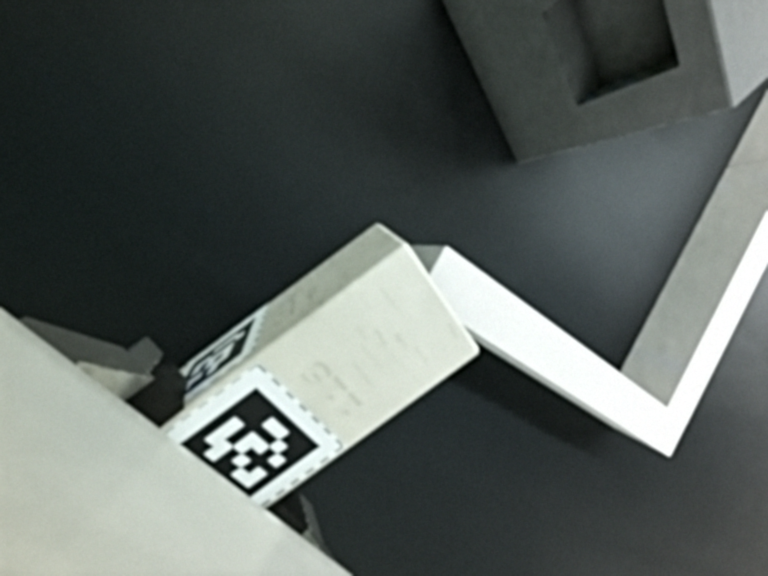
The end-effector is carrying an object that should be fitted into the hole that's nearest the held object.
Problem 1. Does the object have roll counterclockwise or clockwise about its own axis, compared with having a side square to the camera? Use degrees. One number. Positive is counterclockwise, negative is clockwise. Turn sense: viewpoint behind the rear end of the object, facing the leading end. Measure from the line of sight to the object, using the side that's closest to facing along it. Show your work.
Across its leading end, its midline runs from (389,230) to (454,324)
Square to the camera, that would run from (387,231) to (462,331)
So it's rolled about 24° clockwise
Final answer: -24
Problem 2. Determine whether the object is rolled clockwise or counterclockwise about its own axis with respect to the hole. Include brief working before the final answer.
Across its leading end, its midline runs from (389,230) to (454,324)
Matched to the hole, that would run from (389,230) to (455,325)
So it's rolled about 2° clockwise
Final answer: Clockwise
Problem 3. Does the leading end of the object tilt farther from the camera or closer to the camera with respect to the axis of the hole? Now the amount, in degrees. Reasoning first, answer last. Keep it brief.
If it were straight, the object would be seen about 73° from end-on
It's seen about 85° from end-on
Its rear end leans 85 - 73 = 12° farther from the camera, so its leading end points closer to the camera
Final answer: 12 deg closer
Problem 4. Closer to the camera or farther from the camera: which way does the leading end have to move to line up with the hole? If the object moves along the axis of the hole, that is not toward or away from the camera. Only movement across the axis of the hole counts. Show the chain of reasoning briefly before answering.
Leading end at (424,280), hole at (604,37)
Gap along the axis ≈ 88.4 mm
Pushed straight in, it lands at (649,93)
Its miss has a component of 4.8 px closer to the camera
Scale that way ≈ 3.89 px/mm
Offset = 4.8 / 3.89 = 1.2 mm
Final answer: Farther
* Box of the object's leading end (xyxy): [377, 222, 481, 352]
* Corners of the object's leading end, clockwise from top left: (377,222), (406,242), (481,352), (435,304)
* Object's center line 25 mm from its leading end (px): (341,342)
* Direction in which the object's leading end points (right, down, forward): [0.80, -0.59, -0.02]
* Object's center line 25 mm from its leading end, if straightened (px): (342,348)
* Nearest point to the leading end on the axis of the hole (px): (369,212)
